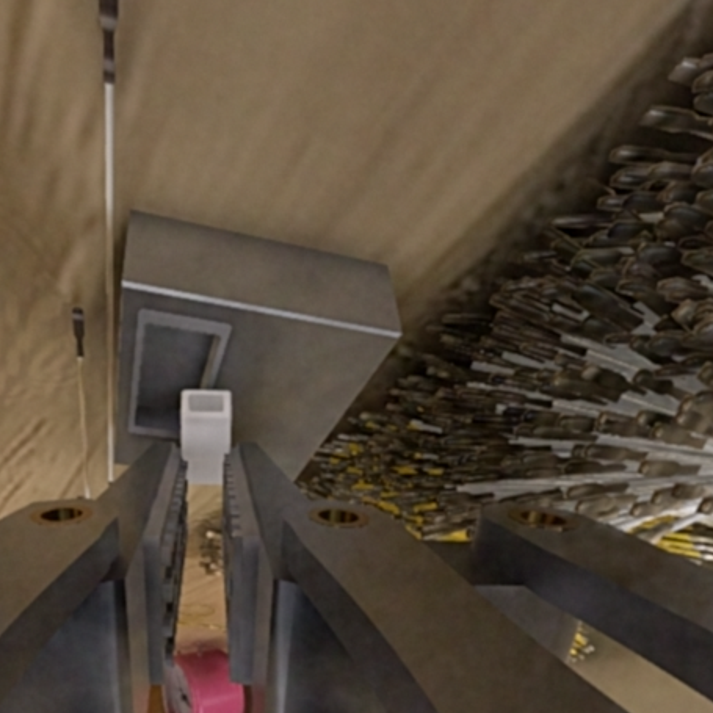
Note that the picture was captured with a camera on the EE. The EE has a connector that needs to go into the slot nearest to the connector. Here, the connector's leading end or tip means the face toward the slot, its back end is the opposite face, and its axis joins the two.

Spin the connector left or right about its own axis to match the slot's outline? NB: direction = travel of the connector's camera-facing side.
right
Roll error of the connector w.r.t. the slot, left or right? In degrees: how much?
11° left
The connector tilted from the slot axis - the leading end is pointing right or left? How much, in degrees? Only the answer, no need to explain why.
0°
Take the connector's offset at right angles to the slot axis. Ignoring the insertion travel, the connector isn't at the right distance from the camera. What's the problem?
It's too far from the camera.
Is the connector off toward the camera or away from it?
away
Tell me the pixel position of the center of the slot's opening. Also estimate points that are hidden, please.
[172, 386]
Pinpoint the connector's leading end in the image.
[206, 429]
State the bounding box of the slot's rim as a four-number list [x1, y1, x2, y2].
[133, 322, 222, 433]
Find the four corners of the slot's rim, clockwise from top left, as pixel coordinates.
[144, 322], [222, 335], [192, 433], [133, 426]
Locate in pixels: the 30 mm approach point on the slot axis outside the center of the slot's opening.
[166, 514]
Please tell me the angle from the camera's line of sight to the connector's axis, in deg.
53
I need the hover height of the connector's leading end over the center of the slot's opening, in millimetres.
3.4
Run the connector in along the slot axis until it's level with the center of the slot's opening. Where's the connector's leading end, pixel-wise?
[206, 417]
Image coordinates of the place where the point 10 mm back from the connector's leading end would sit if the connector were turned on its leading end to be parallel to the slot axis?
[205, 467]
